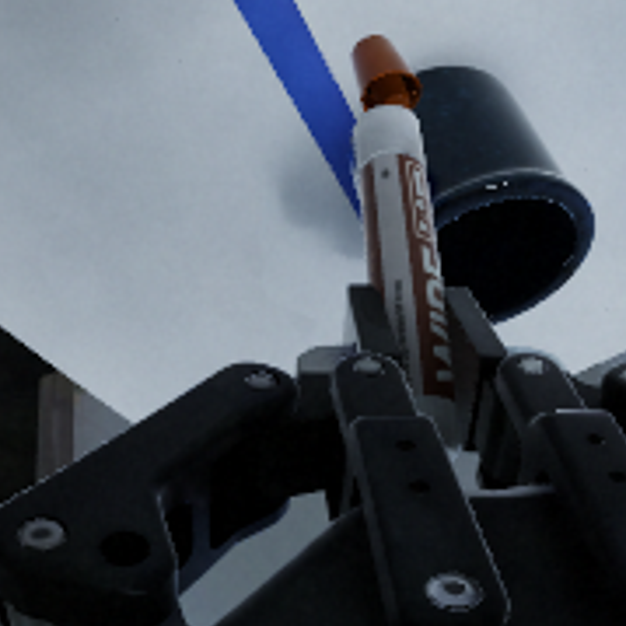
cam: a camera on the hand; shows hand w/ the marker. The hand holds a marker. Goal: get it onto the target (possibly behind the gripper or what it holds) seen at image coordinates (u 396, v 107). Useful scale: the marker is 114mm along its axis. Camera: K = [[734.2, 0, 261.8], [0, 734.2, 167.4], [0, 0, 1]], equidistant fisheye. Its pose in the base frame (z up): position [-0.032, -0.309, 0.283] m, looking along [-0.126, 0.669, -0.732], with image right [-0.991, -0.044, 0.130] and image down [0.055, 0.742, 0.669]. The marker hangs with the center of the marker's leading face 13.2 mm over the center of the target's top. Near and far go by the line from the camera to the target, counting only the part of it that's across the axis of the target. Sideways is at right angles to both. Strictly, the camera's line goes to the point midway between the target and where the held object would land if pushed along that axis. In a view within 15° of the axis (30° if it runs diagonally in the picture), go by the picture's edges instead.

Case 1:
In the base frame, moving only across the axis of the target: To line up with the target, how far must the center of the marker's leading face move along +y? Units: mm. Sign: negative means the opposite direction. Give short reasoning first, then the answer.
Move right ≈ 4.9 mm, along [-0.89, -0.45, 0.00]
Move to the far side ≈ 6.6 mm, along [-0.45, 0.89, 0.00]
y: 4.9 × -0.45 + 6.6 × 0.89 = 3.7 mm
=> 3.7
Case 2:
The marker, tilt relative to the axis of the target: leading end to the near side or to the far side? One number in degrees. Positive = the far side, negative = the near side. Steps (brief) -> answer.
If it were straight, the marker would be seen about 43° from end-on
It's seen about 47° from end-on
Its tail end leans 47 - 43 = 4° to the far side, so its leading end points to the near side
=> -4
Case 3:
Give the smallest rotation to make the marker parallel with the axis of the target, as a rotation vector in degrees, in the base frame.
[8, -8, 0]
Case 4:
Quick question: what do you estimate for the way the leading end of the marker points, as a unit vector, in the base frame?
[-0.14, -0.14, -0.98]
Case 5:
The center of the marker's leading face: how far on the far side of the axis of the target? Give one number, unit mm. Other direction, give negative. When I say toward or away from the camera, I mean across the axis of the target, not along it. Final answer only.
-6.6
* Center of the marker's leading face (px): (386, 127)
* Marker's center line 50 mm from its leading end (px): (404, 285)
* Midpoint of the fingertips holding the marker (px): (402, 326)
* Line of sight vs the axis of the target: 42°
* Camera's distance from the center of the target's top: 21.6 cm
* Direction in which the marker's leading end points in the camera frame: [0.02, -0.77, 0.64]
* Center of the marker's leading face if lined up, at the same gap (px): (409, 136)
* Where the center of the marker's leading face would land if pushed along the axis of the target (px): (374, 98)
